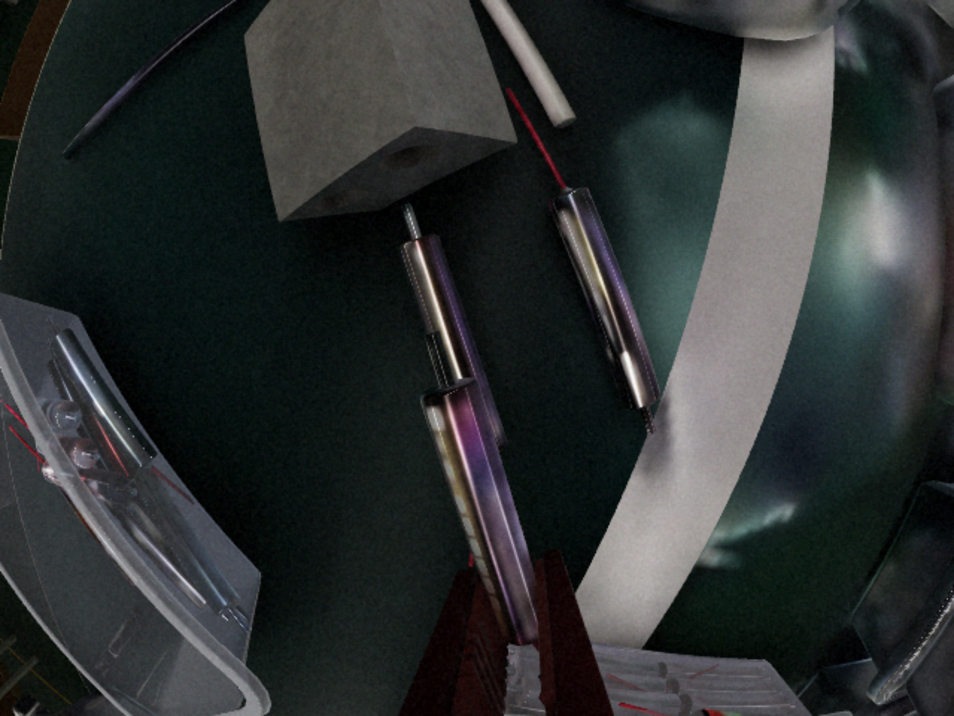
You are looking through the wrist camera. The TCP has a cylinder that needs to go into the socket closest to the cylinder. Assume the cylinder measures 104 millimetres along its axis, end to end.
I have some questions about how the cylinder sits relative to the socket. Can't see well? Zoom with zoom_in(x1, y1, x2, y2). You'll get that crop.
zoom_in(110, 100, 600, 590)
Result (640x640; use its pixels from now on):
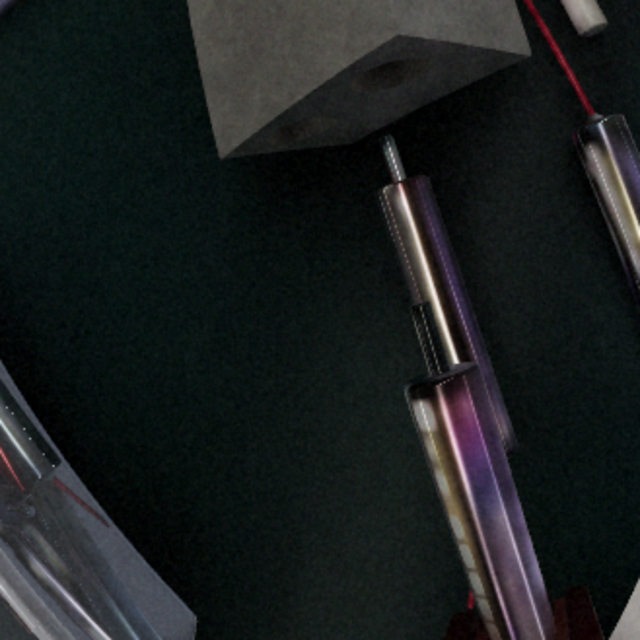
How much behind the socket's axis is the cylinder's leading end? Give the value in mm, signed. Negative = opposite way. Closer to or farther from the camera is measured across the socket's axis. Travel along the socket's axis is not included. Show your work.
Leading end at (419, 303), socket at (391, 75)
Gap along the axis ≈ 33.6 mm
Pushed straight in, it lands at (355, 78)
Its miss has a component of 7.5 px toward the viewer
Scale that way ≈ 2.06 px/mm
Offset = 7.5 / 2.06 = 3.6 mm
=> -3.6
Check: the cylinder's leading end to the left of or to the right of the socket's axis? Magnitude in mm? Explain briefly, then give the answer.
Leading end at (419, 303), socket at (391, 75)
Gap along the axis ≈ 33.6 mm
Pushed straight in, it lands at (355, 78)
Its miss has a component of 35.3 px to the left
Scale that way ≈ 6.92 px/mm
Offset = 35.3 / 6.92 = 5.1 mm
=> left, 5.1 mm
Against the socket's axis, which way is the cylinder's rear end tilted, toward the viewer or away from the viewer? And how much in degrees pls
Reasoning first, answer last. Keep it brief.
If it were straight, the cylinder would be seen about 95° from end-on
It's seen about 91° from end-on
Its rear end leans 95 - 91 = 4° toward the viewer, so its leading end points away from the viewer
=> toward, 4°
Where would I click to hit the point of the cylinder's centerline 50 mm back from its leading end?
(515, 604)
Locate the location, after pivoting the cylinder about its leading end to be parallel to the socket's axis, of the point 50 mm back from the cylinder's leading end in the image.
(510, 594)
